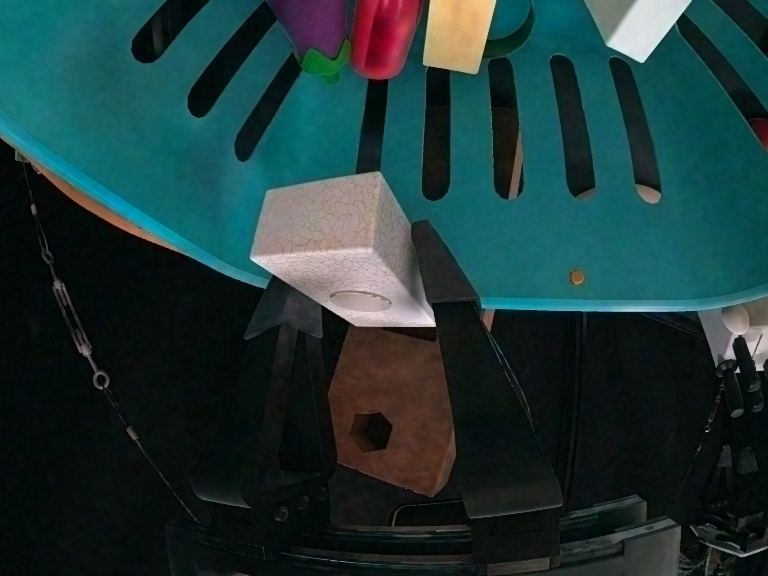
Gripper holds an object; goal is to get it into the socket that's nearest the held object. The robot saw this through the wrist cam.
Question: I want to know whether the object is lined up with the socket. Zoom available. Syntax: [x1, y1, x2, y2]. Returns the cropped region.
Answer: [300, 190, 540, 430]
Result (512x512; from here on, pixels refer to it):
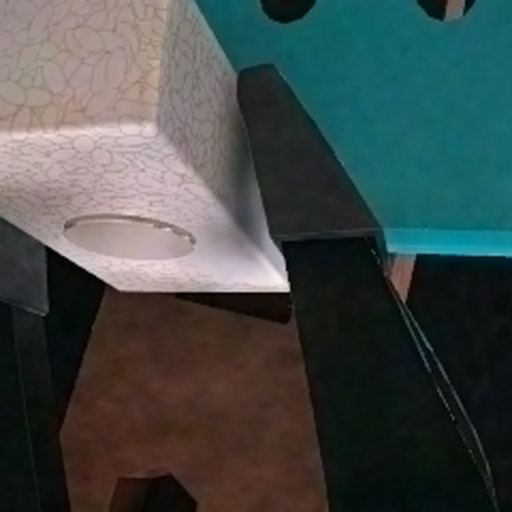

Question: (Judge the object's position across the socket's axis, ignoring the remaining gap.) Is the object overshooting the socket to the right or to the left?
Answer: right

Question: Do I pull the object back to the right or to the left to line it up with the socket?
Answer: left

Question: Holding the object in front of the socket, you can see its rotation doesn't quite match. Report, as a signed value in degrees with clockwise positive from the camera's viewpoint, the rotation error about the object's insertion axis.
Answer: -12.3 degrees

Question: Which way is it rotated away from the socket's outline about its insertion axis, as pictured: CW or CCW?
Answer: CCW

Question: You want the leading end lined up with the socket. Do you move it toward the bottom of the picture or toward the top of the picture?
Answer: up

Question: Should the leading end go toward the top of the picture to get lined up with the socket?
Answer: yes

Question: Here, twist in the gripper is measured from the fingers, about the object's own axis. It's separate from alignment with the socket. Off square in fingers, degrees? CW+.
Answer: +9.4°
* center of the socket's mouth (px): (226, 259)
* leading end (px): (207, 238)
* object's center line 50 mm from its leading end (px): (91, 121)
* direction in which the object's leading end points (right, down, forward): [0.33, 0.33, 0.88]
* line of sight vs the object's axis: 25.0 degrees
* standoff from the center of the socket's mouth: 23.8 mm
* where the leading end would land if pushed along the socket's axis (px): (241, 271)
